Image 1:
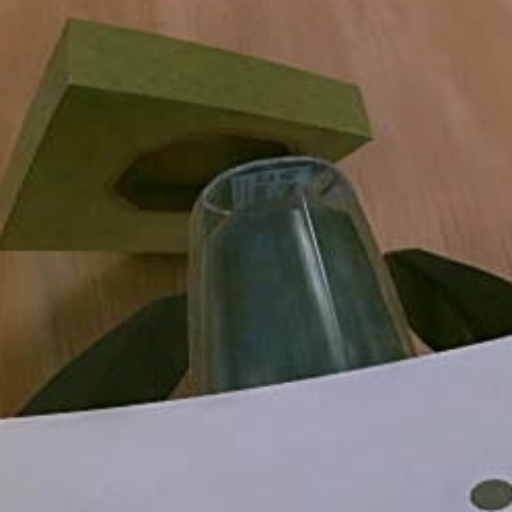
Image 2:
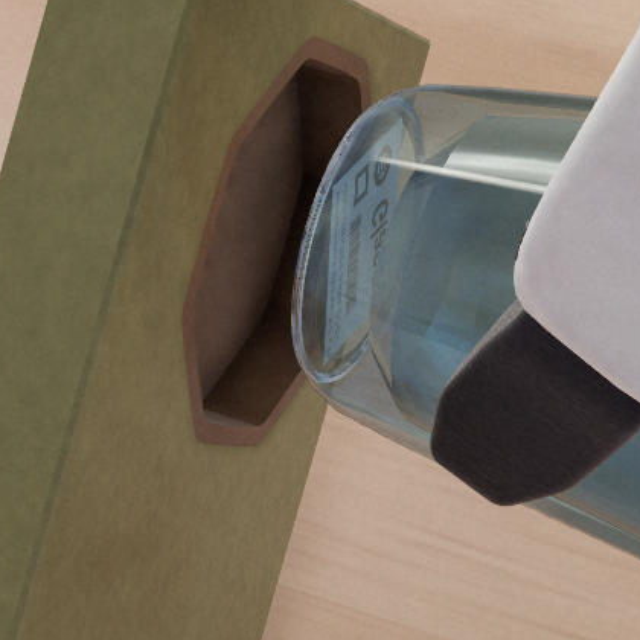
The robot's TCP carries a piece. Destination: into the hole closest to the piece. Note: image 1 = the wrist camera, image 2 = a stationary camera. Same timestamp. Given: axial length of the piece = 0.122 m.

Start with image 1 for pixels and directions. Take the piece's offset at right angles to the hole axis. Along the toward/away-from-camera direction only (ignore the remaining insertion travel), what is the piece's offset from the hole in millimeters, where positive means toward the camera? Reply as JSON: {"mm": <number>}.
{"mm": -9}

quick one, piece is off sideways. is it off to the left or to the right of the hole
to the right

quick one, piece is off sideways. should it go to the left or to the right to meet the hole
to the left

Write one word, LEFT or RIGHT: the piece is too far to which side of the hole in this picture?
RIGHT
